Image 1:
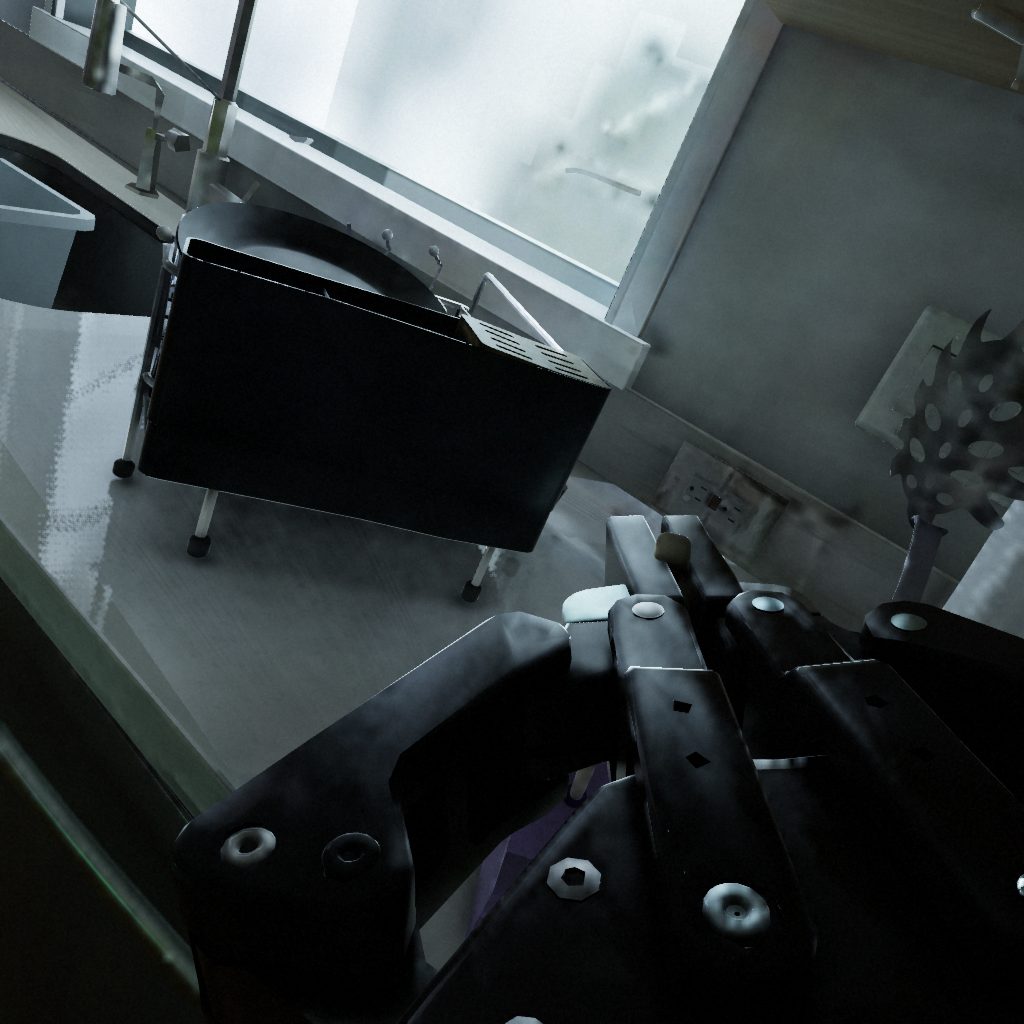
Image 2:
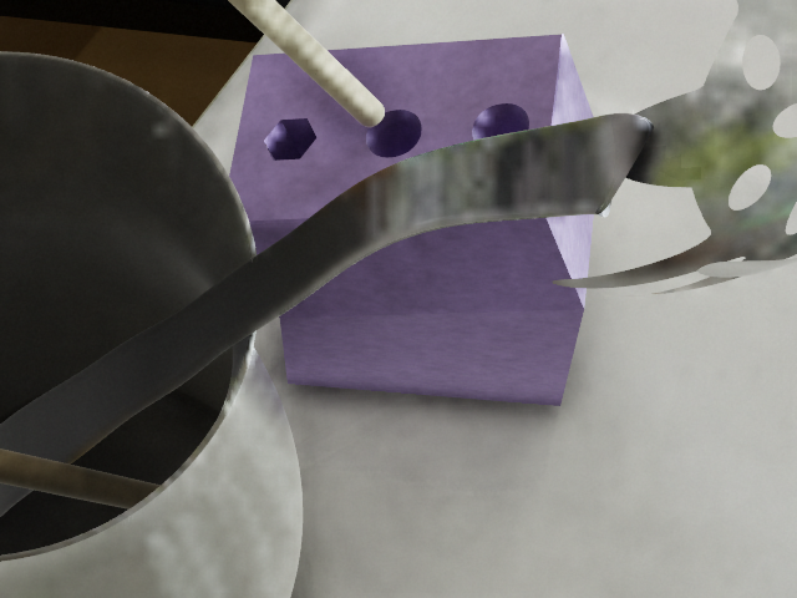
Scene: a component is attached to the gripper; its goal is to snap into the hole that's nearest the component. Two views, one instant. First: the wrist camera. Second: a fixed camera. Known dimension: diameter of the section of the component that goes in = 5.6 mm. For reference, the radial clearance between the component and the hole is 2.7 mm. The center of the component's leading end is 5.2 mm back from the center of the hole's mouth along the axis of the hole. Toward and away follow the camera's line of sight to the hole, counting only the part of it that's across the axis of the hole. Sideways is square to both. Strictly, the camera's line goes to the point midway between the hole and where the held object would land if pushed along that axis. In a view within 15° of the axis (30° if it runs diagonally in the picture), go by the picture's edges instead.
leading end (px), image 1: (576, 793)
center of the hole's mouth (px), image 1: (574, 796)
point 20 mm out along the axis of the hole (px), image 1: (585, 770)
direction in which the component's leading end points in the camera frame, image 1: [-0.01, 0.50, 0.87]
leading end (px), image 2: (376, 118)
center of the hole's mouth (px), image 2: (393, 133)
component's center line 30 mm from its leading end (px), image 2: (277, 24)
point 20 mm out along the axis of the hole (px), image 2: (363, 71)
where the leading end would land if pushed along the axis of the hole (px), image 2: (383, 133)
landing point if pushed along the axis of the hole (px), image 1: (573, 800)

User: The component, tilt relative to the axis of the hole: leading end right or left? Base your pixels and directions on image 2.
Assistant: right

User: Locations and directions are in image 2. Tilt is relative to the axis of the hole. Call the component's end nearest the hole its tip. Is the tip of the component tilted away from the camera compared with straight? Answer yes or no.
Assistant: no

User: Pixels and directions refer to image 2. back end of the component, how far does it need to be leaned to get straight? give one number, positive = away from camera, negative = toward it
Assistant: -13°

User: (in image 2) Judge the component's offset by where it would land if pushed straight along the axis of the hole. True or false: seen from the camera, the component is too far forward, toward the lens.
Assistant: False

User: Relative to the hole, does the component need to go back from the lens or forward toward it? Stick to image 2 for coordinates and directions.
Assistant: Forward toward the lens, 1.0 mm.
